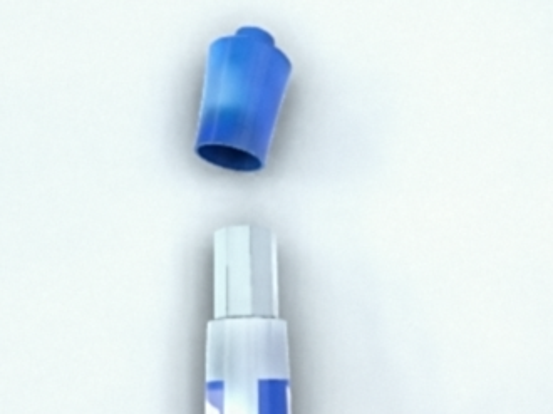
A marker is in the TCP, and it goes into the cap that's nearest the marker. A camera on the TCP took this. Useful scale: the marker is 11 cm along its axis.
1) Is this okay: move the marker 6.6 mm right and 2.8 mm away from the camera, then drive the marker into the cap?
Not yet. That move goes the wrong way. Tilt the marker's tail end 12° left, pivoting on its leading end. Shift the marker 6.6 mm left and 2.8 mm away from the camera. Then guide it straight in.
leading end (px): (245, 233)
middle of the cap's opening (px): (229, 157)
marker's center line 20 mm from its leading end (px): (246, 328)
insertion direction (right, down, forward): [0.18, -0.97, 0.17]
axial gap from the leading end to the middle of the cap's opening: 16.3 mm
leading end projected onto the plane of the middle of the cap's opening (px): (260, 160)
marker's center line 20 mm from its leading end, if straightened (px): (226, 326)
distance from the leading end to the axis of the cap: 7.2 mm
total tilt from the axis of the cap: 12°
